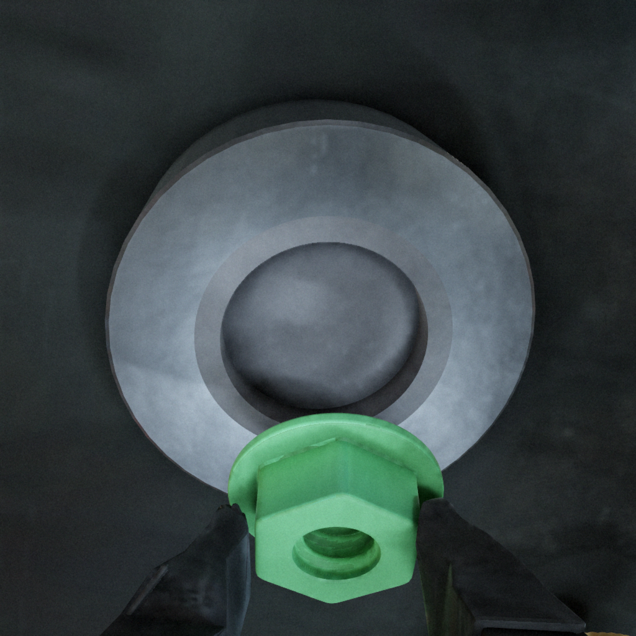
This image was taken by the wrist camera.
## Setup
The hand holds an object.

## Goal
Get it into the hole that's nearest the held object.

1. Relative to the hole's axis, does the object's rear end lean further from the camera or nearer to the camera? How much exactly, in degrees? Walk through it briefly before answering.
Leading end at [335, 486]
10 mm back along its center line: [336, 540]
If it were straight, that would be at [342, 529]
The difference has a component of 10.3 px further from the camera
At about 5.19 px/mm, that's 10.3 / 5.19 = 2.0 mm
Its rear end leans asin(2.0 / 10) = 12° that way, so its leading end points nearer to the camera
=> 12° further
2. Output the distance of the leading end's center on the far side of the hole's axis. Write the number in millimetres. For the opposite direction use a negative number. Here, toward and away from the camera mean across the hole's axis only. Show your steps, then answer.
Leading end at [335, 486], hole at [325, 341]
Gap along the axis ≈ 22.1 mm
Pushed straight in, it lands at [323, 413]
Its miss has a component of 70.1 px further from the camera
Scale that way ≈ 4.66 px/mm
Offset = 70.1 / 4.66 = 15.0 mm
=> 15.0
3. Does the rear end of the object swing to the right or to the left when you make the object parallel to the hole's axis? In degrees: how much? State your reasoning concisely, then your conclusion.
Leading end at [335, 486]
10 mm back along its center line: [336, 540]
If it were straight, that would be at [342, 529]
The difference has a component of 7.8 px to the left
At about 6.71 px/mm, that's 7.8 / 6.71 = 1.2 mm
Its rear end leans asin(1.2 / 10) = 7° that way, so its leading end points to the right
=> 7° right
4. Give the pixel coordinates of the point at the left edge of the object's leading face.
[231, 495]
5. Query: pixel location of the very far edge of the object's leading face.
[349, 549]
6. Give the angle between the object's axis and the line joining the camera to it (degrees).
51
